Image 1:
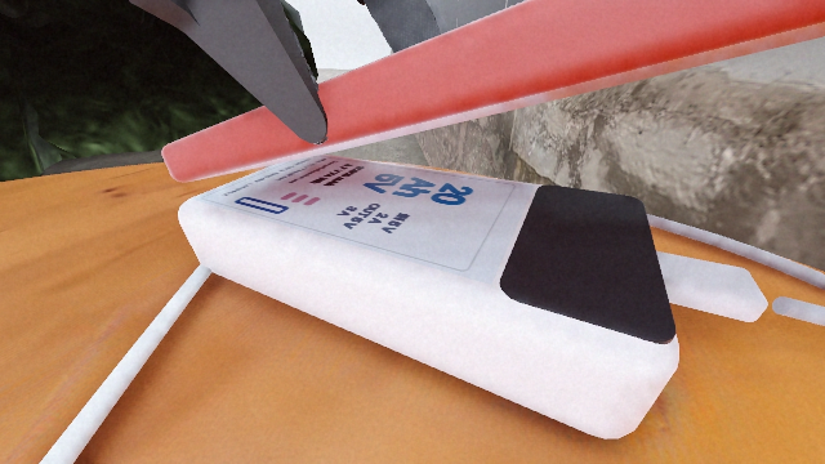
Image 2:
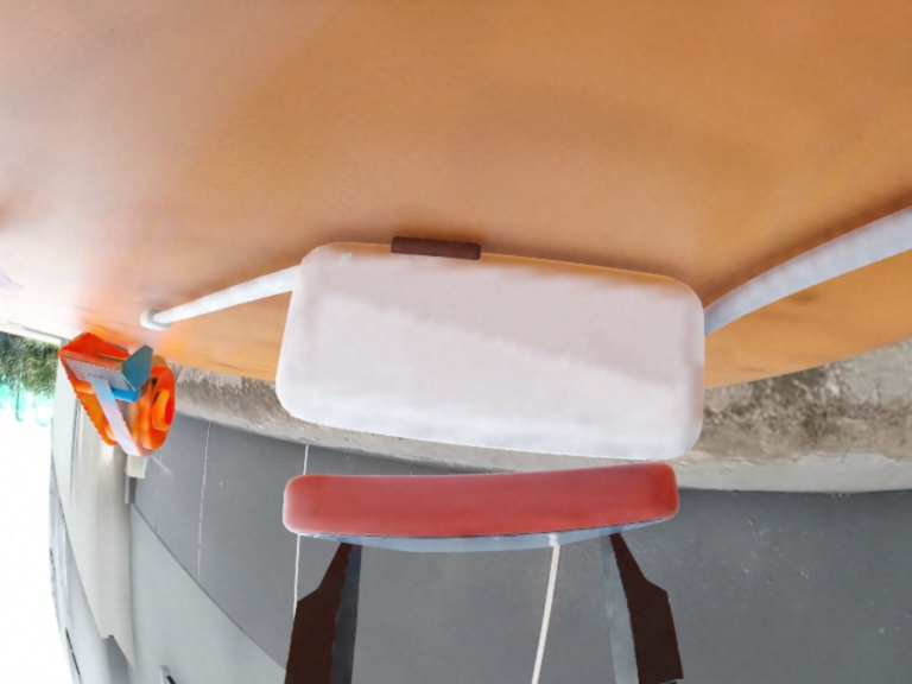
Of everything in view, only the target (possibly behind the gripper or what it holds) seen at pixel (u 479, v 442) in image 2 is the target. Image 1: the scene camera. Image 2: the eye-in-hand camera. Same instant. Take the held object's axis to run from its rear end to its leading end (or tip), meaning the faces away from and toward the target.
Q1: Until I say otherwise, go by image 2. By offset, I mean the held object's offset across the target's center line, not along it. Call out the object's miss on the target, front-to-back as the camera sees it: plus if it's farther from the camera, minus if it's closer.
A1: +22.0 mm
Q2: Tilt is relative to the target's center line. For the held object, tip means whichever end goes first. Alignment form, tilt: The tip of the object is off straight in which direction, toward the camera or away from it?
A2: The tip is off straight by 16° away from the camera.
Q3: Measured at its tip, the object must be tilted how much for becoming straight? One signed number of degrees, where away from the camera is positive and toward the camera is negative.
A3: -16°
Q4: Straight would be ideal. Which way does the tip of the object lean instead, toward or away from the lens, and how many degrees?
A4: Away from the lens, 16°
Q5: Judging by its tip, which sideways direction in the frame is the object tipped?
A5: Left
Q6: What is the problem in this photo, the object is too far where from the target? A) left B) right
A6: B
